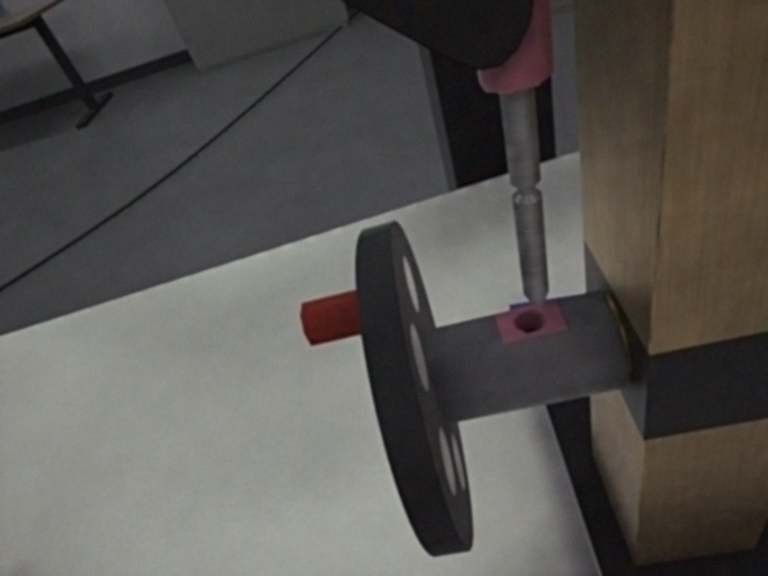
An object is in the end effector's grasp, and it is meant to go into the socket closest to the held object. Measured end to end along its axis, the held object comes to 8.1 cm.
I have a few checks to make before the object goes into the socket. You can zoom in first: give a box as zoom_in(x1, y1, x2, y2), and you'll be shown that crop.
zoom_in(440, 180, 640, 380)
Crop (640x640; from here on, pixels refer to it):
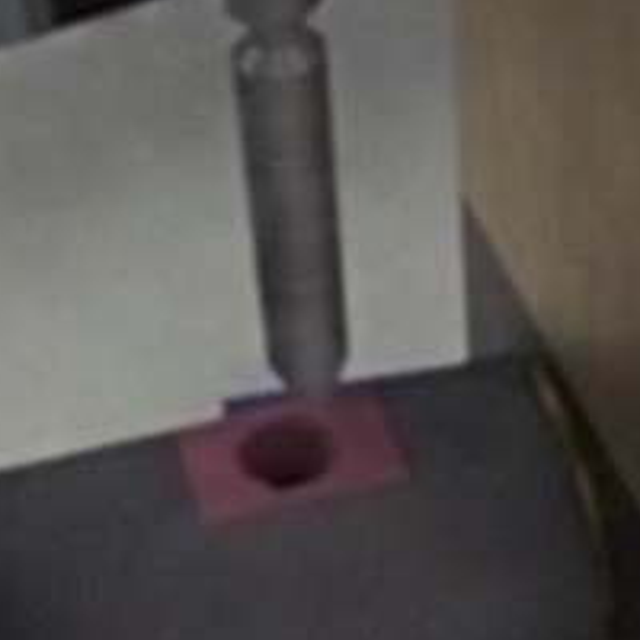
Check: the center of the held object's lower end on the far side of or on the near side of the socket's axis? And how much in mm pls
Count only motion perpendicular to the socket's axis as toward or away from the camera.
near side, 2.7 mm
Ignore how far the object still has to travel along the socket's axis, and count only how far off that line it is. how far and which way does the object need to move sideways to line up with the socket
2.4 mm left
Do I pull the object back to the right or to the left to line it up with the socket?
left
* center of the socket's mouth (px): [287, 451]
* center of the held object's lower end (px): [310, 387]
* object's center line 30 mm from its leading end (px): [278, 57]
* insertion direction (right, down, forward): [0.27, 0.73, 0.63]
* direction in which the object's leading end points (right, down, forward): [0.25, 0.73, 0.64]
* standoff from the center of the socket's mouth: 9.4 mm
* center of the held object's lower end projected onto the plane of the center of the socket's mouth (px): [321, 472]
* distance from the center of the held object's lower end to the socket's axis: 3.6 mm
